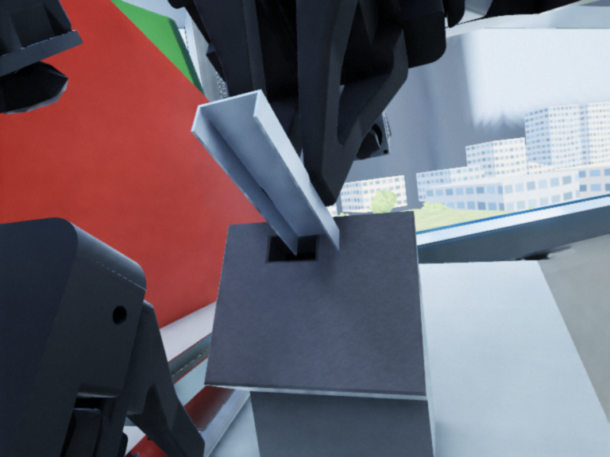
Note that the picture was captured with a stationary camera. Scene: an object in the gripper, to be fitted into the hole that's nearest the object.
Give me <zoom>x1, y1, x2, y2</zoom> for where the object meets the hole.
<zoom>260, 120, 430, 290</zoom>
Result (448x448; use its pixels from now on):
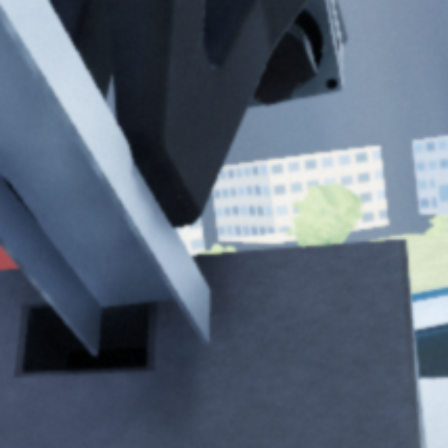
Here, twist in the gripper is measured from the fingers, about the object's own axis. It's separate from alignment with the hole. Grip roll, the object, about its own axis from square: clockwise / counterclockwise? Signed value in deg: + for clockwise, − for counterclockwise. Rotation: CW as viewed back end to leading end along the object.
+0.1
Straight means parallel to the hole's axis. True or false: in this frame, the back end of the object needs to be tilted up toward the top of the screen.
False
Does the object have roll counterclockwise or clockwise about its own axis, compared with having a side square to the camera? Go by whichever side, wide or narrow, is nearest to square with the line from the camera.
clockwise
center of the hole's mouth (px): [85, 336]
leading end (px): [151, 322]
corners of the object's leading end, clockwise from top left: [97, 303], [210, 289], [209, 343], [93, 355]
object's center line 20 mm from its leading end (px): [82, 223]
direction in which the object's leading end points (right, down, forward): [0.34, 0.48, 0.81]
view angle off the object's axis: 33.3°
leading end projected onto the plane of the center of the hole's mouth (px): [158, 333]
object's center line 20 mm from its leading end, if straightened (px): [94, 237]
